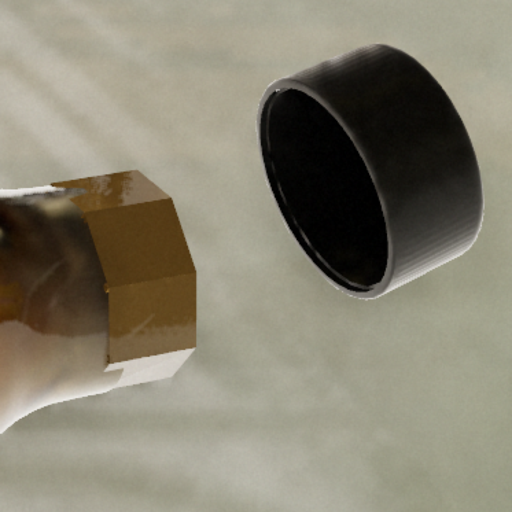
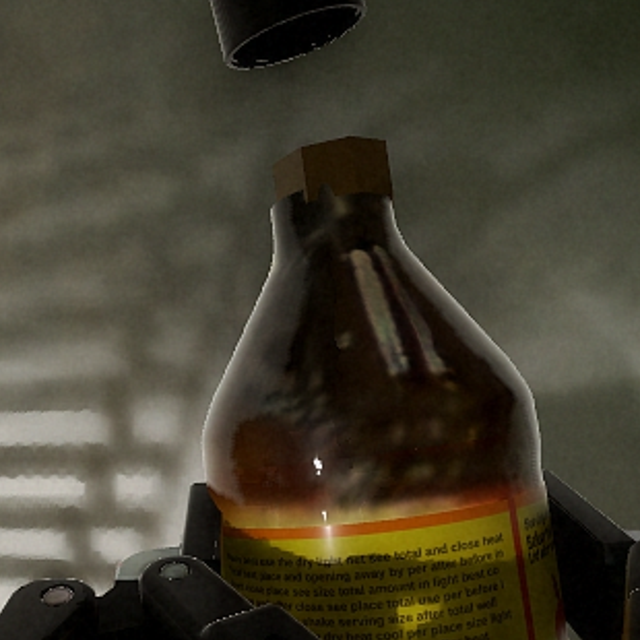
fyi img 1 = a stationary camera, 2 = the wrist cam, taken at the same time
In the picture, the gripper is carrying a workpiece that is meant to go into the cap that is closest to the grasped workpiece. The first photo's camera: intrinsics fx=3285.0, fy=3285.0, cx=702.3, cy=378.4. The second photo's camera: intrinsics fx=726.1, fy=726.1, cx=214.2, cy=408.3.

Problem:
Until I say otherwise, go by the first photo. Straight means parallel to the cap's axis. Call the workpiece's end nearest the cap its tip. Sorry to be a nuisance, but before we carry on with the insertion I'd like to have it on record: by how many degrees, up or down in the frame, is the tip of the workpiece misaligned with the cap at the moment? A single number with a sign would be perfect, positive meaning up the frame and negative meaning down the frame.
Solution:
-14°
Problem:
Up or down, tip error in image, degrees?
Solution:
Down 14°
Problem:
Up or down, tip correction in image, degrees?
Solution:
Up 14°
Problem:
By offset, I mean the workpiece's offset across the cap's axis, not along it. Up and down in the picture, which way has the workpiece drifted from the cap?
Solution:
Down
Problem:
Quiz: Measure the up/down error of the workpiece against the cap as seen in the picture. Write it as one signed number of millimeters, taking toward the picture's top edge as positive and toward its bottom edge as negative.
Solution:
-0.7 mm
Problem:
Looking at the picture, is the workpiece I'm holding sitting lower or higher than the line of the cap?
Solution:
lower
